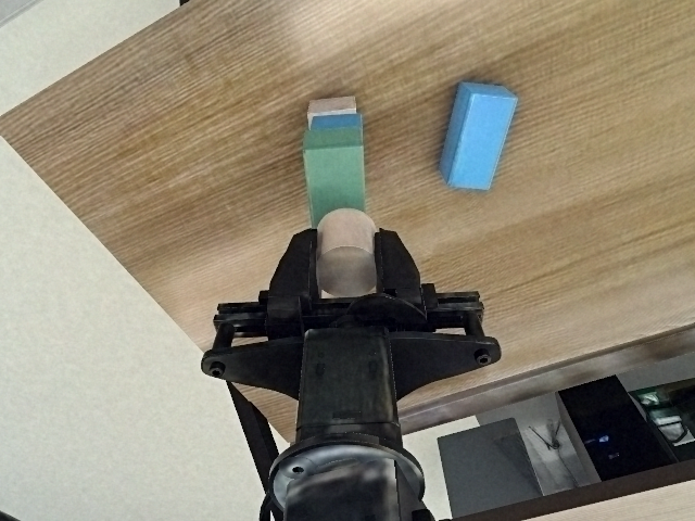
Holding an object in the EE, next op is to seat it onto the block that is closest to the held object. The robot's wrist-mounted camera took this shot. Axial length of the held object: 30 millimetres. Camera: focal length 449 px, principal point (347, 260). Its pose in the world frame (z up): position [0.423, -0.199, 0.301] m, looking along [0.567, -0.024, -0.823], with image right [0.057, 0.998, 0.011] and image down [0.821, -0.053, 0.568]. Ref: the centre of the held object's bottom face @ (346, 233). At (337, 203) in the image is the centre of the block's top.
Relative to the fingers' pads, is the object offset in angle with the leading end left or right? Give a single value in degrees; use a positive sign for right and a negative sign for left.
0
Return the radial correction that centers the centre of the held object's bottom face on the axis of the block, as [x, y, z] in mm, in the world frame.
[-1.7, -4.6, 0.0]
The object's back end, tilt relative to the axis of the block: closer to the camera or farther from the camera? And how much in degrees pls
farther, 3°
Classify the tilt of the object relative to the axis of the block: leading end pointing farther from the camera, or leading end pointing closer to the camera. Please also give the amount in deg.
closer, 3°
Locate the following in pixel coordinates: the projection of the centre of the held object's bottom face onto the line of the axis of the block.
(336, 231)
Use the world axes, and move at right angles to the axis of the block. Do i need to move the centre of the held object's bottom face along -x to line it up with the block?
yes
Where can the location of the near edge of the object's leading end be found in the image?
(346, 207)
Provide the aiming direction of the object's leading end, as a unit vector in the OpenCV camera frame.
[-0.01, -0.61, 0.79]
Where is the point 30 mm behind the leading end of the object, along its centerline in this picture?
(347, 273)
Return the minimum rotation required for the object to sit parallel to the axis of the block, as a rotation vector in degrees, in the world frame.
[0, -3, 0]
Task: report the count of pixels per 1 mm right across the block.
1.9
